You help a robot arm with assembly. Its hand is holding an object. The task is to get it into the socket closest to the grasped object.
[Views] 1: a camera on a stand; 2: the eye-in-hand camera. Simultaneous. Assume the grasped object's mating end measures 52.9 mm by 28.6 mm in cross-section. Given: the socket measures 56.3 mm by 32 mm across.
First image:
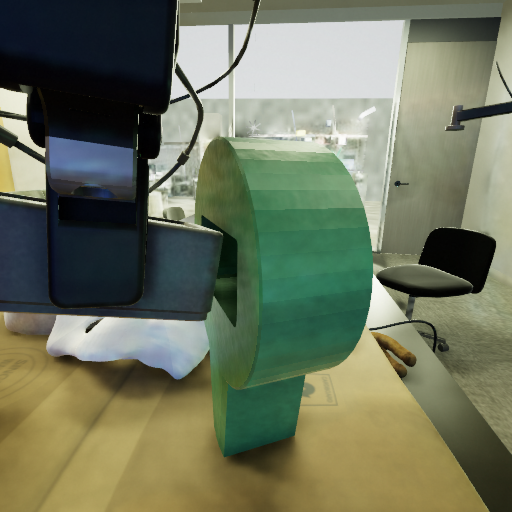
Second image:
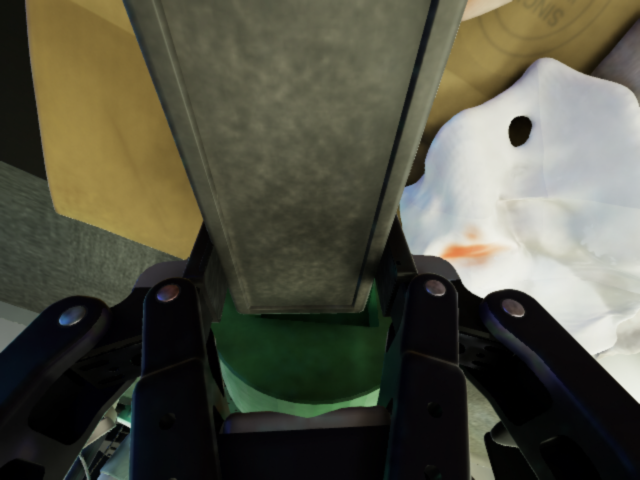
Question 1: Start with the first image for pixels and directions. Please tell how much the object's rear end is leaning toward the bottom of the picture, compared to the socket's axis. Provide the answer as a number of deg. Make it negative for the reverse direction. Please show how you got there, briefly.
Leading end at (201, 263)
50 mm back along its center line: (47, 245)
If it were straight, that would be at (48, 276)
The difference has a component of 30.4 px toward the top of the picture
At about 3.11 px/mm, that's 30.4 / 3.11 = 9.8 mm
Its rear end leans asin(9.8 / 50) = 11° that way, so its leading end points toward the bottom of the picture
=> -11
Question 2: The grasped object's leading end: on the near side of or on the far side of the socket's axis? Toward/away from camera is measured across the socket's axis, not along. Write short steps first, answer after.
The first image: leading end at (201, 263), socket at (216, 263)
The second image: leading end at (301, 286), socket at (316, 294)
Let g be the gap along the axis, d the offset away from the first image's camera, and s the offset downward in the first image
s ≈ -0.4 mm
In the first image it looks 5.3 mm out along the axis: 0.97 g + 0.23 d = 5.3
In the second image it looks -6.8 mm across the axis (right is positive): 0.97 d - 0.26 s = -6.8
Solving: g = 7.2 mm, d = -7.1 mm
=> near side
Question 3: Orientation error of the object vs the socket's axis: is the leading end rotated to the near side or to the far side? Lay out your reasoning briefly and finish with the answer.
If it were straight, the object would be seen about 79° from end-on
It's seen about 77° from end-on
Its rear end leans 79 - 77 = 2° to the near side, so its leading end points to the far side
=> far side
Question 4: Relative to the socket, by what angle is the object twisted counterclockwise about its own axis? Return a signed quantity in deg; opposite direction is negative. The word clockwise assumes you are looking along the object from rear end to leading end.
6
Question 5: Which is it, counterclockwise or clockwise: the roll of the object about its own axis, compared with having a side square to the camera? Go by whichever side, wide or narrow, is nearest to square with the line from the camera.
clockwise
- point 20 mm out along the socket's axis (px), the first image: (165, 267)
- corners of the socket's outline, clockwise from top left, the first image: (201, 214), (237, 240), (236, 331), (202, 278)
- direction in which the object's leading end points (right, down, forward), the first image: [0.92, 0.12, 0.38]
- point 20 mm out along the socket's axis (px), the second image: (317, 262)
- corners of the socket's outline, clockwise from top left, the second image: (264, 266), (373, 274), (379, 327), (247, 317)
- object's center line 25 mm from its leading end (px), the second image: (300, 251)
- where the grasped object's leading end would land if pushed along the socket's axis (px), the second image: (301, 297)
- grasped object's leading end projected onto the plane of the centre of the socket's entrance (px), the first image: (220, 262)
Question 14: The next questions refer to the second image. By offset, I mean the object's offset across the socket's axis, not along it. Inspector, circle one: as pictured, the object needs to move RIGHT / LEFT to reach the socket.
Right
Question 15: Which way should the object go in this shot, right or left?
It should go right.
